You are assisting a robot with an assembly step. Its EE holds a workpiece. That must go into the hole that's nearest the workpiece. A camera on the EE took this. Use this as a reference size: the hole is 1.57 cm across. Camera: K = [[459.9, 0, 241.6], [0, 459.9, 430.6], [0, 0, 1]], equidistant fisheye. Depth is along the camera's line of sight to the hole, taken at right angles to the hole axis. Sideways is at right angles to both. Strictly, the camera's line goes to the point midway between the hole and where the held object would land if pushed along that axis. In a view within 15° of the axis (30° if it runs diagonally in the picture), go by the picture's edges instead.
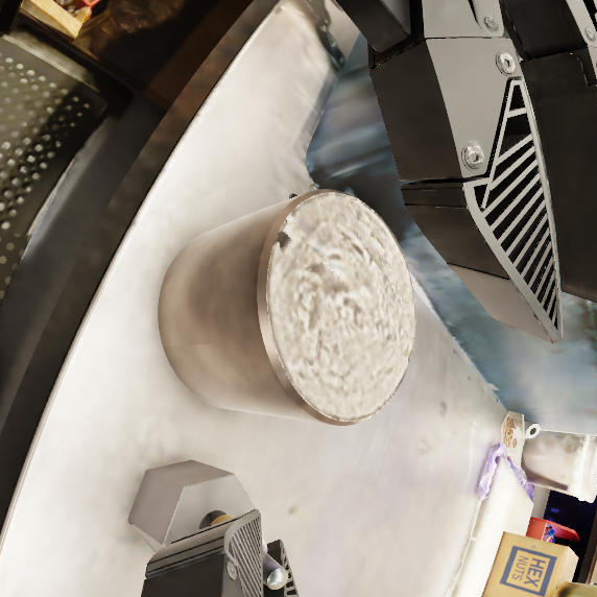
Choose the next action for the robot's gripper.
Tilt the workpiece's tail end 8 degrees toward the top of the picture and 7 degrees to the far side, pivoting on its leading end. Then guide it straight in.
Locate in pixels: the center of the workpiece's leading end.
(224, 532)
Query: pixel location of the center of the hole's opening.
(214, 528)
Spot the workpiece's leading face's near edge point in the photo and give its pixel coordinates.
(210, 524)
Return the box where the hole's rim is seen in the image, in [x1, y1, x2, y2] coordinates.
[198, 510, 230, 546]
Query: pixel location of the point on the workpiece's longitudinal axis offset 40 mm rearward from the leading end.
(275, 576)
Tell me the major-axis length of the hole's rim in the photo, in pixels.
38 px
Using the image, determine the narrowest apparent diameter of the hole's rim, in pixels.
30 px
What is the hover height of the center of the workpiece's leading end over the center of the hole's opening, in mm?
6.2 mm
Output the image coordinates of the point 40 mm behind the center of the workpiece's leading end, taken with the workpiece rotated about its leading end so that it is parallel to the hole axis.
(292, 565)
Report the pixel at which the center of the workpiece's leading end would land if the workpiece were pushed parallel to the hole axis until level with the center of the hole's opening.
(215, 527)
